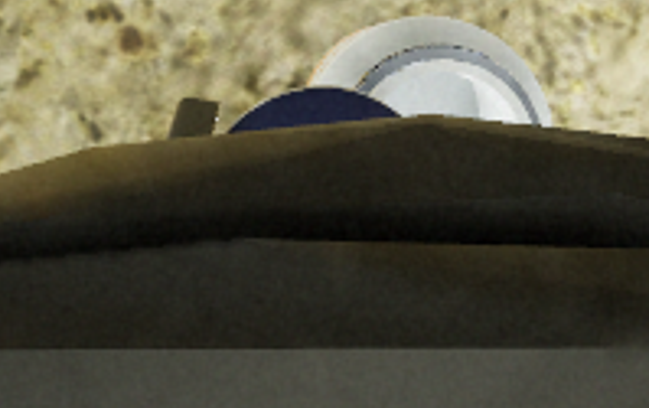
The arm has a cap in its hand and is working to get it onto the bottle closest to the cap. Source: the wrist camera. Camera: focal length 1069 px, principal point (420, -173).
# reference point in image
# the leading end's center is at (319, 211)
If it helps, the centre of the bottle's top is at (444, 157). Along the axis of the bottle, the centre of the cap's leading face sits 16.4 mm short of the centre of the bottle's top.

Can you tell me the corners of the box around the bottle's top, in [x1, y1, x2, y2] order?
[350, 60, 537, 257]
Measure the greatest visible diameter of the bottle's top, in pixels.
199 px
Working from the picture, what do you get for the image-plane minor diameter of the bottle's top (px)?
187 px
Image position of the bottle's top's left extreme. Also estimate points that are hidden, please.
(348, 158)
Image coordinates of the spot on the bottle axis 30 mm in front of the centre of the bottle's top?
(472, 177)
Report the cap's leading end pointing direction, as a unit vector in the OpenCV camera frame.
[-0.15, 0.16, 0.98]
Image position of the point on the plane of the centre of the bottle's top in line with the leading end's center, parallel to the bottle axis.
(317, 197)
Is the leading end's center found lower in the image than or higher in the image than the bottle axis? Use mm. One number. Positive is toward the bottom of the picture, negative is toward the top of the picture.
6.3
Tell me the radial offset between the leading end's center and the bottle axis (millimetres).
22.9 mm
